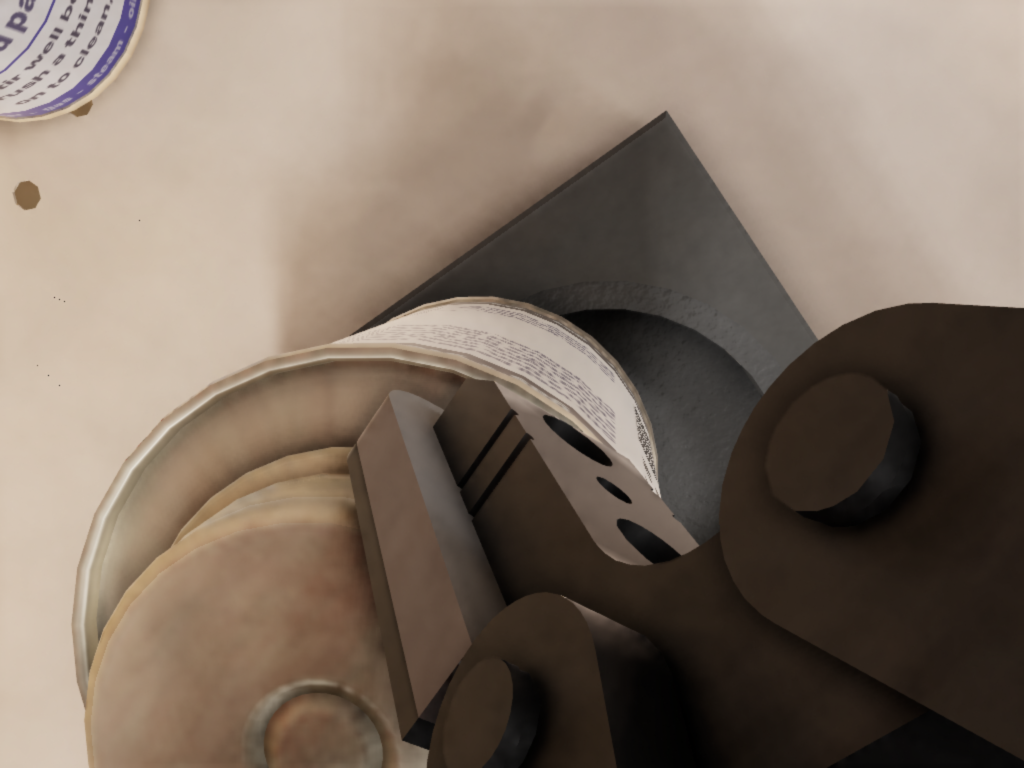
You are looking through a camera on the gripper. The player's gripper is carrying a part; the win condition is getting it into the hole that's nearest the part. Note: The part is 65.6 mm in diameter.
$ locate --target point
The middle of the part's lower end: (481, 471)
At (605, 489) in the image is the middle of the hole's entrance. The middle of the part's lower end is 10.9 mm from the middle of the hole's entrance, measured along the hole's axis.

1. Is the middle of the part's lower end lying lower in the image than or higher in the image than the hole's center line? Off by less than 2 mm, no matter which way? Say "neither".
Higher
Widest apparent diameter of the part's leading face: 351 px
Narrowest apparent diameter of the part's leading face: 336 px
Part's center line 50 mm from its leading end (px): (429, 562)
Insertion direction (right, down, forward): [0.10, -0.16, 0.98]
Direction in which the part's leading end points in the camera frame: [0.11, -0.15, 0.98]
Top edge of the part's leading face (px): (480, 295)
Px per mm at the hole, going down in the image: 4.9
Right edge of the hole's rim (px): (791, 494)
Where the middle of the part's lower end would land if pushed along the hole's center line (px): (488, 457)
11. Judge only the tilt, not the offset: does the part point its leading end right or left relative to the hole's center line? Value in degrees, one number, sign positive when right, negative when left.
0
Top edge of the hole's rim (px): (608, 308)
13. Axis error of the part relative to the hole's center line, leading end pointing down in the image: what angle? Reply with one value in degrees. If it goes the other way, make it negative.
0
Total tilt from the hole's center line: 0 deg
